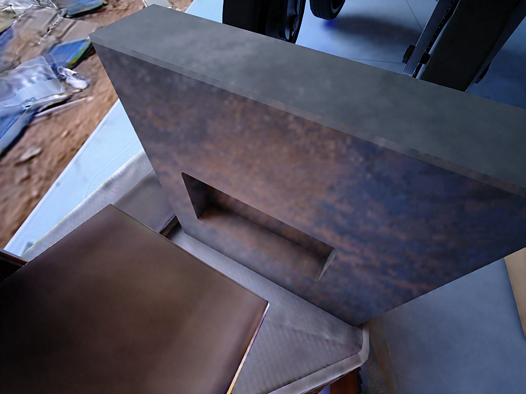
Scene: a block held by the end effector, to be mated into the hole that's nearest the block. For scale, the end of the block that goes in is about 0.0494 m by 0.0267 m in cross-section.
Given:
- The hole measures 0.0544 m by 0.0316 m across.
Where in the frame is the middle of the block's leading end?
(187, 268)
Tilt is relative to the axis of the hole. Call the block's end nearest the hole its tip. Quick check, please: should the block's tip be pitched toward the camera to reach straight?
Yes
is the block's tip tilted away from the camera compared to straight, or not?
yes
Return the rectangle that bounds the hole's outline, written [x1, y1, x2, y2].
[180, 171, 340, 282]
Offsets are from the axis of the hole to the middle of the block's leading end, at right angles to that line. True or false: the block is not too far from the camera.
True
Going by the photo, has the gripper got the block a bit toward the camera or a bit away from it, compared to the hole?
A bit toward the camera, 4.6 mm.
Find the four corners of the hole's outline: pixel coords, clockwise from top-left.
(180, 171), (340, 248), (317, 282), (197, 219)
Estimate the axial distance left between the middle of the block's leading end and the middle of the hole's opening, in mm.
22.9
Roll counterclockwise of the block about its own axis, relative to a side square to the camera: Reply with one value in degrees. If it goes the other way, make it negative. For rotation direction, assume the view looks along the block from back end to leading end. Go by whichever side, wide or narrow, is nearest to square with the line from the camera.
18
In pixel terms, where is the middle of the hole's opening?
(253, 230)
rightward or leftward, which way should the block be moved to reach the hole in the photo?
rightward
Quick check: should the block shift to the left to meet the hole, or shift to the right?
It should shift to the right.
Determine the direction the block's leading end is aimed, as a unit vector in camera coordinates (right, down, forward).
[0.43, -0.61, 0.66]
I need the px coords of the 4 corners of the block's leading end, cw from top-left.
(109, 200), (273, 293), (254, 326), (129, 251)
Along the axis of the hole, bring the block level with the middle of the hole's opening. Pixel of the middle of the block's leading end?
(231, 208)
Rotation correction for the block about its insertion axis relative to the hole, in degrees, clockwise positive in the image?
-4
